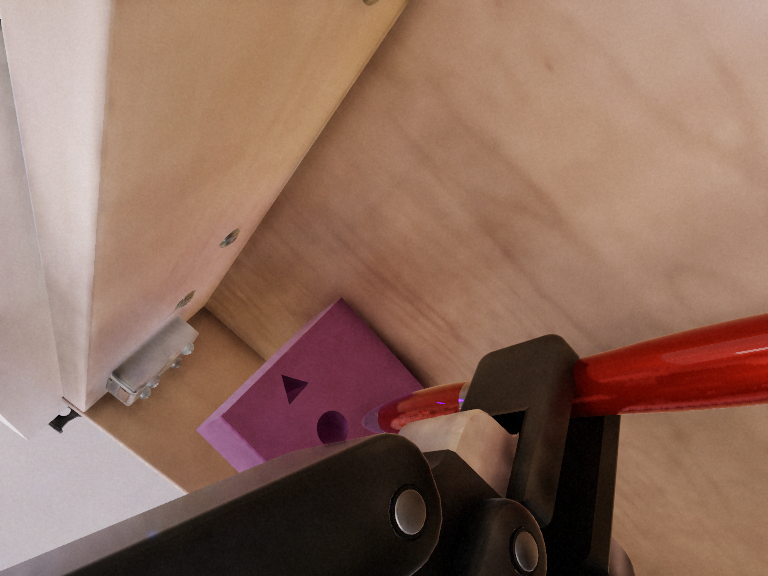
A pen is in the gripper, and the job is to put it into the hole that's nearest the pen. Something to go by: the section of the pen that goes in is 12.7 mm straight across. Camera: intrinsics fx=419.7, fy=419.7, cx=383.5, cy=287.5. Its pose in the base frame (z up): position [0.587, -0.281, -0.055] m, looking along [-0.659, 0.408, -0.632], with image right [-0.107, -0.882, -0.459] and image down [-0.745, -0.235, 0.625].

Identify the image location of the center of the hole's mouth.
(332, 428)

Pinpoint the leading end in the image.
(365, 422)

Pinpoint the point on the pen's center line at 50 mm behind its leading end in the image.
(467, 406)

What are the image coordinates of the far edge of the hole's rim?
(347, 425)

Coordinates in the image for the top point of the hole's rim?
(329, 410)

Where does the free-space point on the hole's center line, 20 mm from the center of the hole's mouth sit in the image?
(358, 422)

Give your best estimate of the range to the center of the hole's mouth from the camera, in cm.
17.3 cm

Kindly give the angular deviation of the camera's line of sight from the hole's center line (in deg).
27°

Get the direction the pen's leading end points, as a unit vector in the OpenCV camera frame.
[-0.56, 0.33, 0.76]

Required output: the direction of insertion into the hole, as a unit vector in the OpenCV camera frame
[-0.55, 0.36, 0.76]

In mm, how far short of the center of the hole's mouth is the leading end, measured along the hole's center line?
22.4 mm

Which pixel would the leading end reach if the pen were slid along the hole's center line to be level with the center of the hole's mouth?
(336, 429)

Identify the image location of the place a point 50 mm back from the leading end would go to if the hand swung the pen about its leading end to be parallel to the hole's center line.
(464, 398)

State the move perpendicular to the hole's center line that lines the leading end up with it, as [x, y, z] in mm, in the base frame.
[0.9, 0.9, 0.7]

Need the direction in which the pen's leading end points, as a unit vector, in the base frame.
[-0.68, 0.73, -0.02]

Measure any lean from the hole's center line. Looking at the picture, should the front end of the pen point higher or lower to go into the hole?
lower

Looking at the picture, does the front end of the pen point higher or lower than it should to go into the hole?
higher

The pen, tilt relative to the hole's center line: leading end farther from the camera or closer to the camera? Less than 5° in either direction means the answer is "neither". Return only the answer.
neither

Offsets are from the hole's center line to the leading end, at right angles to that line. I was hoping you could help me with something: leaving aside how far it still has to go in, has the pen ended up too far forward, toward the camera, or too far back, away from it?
back
